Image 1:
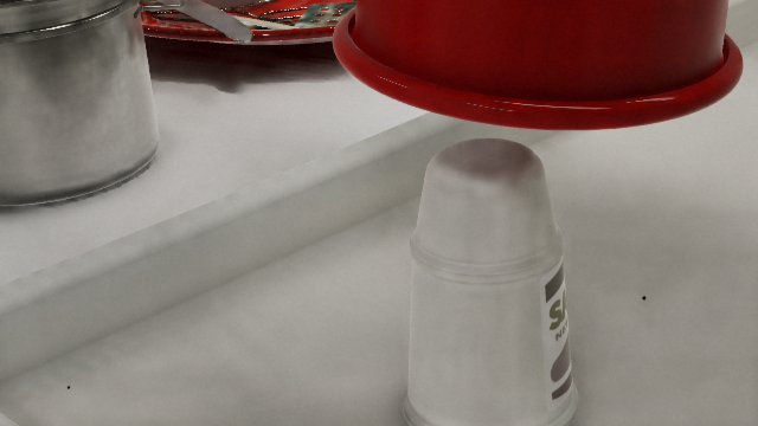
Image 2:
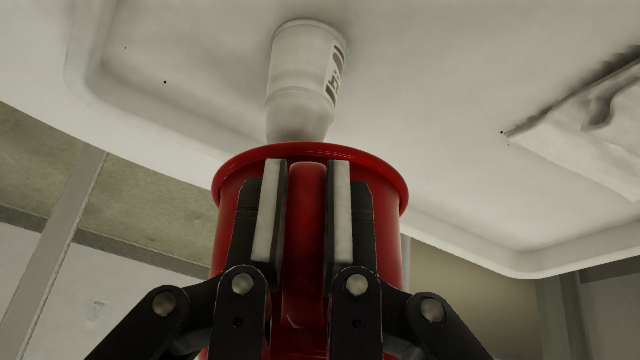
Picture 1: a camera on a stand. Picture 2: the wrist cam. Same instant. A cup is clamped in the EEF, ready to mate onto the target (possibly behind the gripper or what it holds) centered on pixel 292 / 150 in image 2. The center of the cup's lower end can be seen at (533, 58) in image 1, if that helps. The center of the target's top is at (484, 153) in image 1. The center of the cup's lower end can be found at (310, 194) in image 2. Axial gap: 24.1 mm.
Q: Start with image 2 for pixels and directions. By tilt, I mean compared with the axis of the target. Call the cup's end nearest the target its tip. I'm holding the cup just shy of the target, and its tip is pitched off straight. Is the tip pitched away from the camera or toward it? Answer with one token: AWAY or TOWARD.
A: AWAY

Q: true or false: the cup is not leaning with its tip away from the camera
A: false

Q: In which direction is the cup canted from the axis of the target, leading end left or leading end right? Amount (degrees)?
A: Left, 5°

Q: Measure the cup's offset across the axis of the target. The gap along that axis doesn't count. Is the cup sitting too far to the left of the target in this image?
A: No

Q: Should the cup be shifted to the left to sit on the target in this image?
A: Yes

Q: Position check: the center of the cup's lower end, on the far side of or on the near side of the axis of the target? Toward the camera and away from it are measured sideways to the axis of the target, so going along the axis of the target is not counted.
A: Near side

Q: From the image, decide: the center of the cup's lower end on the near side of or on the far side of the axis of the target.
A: Near side
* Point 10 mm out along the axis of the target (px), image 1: (482, 114)
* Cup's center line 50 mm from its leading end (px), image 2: (305, 298)
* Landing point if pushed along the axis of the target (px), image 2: (316, 152)
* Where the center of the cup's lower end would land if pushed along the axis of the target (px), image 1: (535, 155)
